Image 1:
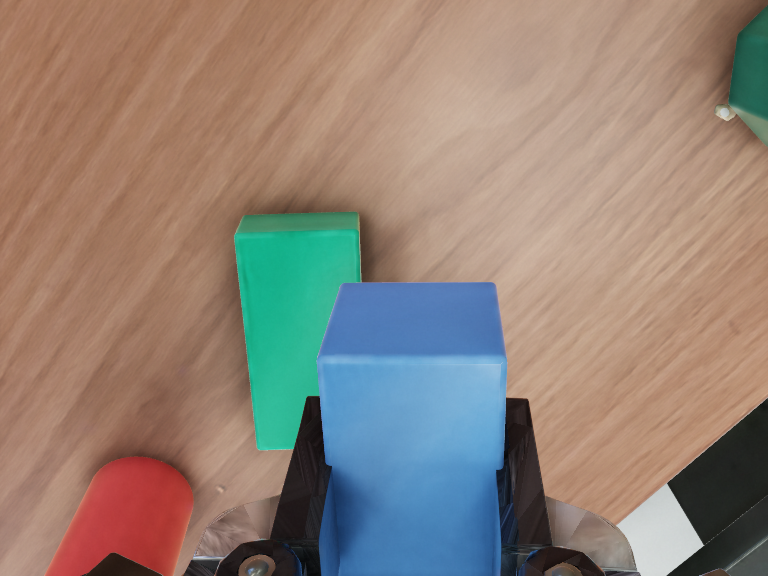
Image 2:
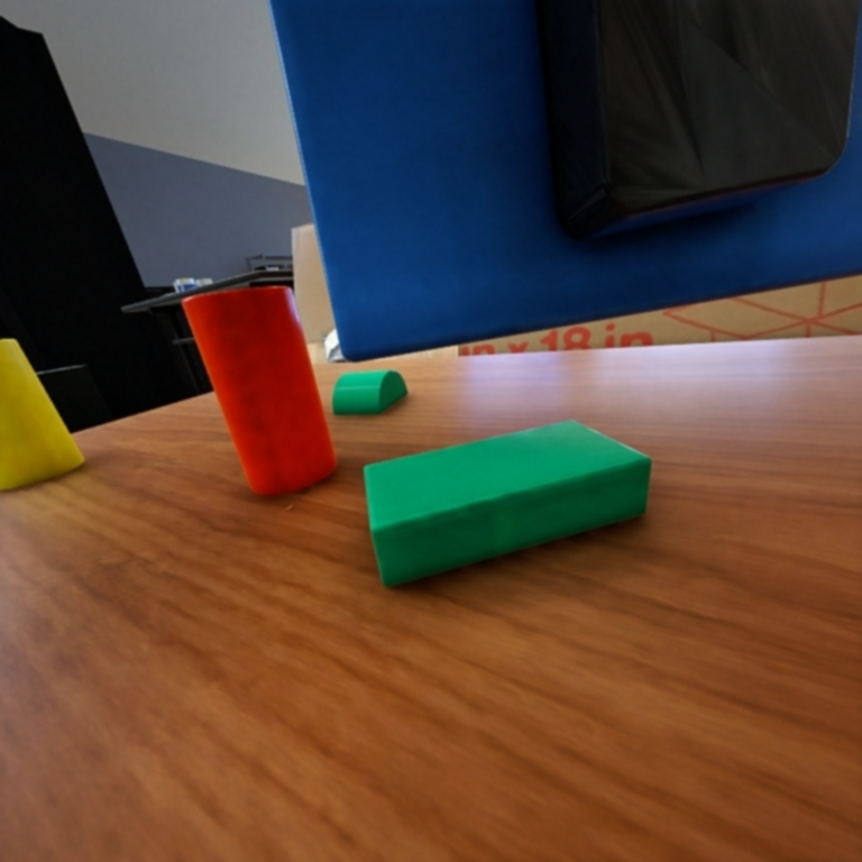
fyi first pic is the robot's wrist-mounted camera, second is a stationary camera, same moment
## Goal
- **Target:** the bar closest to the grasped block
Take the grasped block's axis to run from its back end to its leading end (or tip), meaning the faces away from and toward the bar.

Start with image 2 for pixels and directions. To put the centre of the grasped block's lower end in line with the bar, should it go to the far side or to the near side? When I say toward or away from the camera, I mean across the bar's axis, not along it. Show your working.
Image 2: leading end at x=568, y=322, bar at x=494, y=461
Image 1: leading end at x=420, y=414, bar at x=304, y=349
Let g be the gap along the axis, d the offset away from image 2's camera, and s the offset to the right in image 2
s ≈ 13.2 mm
In image 2 it looks 17.8 mm out along the axis: 0.89 g + 0.45 d - 0.04 s = 17.8
In image 1 it looks 25.0 mm across the axis (right is positive): -0.96 d + 0.28 s = 25.0
Solving: g = 31.8 mm, d = -22.2 mm
Answer: Far side
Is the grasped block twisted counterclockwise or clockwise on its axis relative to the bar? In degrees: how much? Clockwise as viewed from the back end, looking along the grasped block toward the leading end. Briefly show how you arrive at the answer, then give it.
Across its leading end, its midline runs from x=342, y=361 to x=746, y=292
Matched to the bar, that would run from x=342, y=361 to x=750, y=291
So it's rolled about 1° counterclockwise
Answer: 1 degree counterclockwise
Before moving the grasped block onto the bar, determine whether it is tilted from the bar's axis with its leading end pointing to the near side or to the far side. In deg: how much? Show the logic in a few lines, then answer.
Leading end at x=568, y=322
10 mm back along its center line: x=564, y=240
If it were straight, that would be at x=569, y=238
The difference has a component of 1.4 px to the far side
At about 1.45 px/mm, that's 1.4 / 1.45 = 1.0 mm
Its back end leans asin(1.0 / 10) = 6° that way, so its leading end points to the near side
Answer: 6 degrees to the near side
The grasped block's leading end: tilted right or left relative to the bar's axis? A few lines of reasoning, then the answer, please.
Leading end at x=568, y=322
10 mm back along its center line: x=564, y=240
If it were straight, that would be at x=569, y=238
The difference has a component of 4.2 px left
At about 8.73 px/mm, that's 4.2 / 8.73 = 0.5 mm
Its back end leans asin(0.5 / 10) = 3° that way, so its leading end points right
Answer: Right
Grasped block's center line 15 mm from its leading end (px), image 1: x=417, y=460
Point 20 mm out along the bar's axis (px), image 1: x=298, y=394
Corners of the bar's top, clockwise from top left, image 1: x=230, y=233, x=359, y=229, x=367, y=448, x=256, y=452
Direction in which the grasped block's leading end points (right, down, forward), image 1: [0.07, -0.42, 0.90]
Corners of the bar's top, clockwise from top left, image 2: x=361, y=464, x=572, y=418, x=656, y=457, x=368, y=531
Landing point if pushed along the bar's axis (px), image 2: x=567, y=521
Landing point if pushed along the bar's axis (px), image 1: x=410, y=338
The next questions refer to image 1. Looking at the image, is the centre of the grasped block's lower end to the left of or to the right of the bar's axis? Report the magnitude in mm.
25.7 mm right
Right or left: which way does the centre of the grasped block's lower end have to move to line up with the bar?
Left
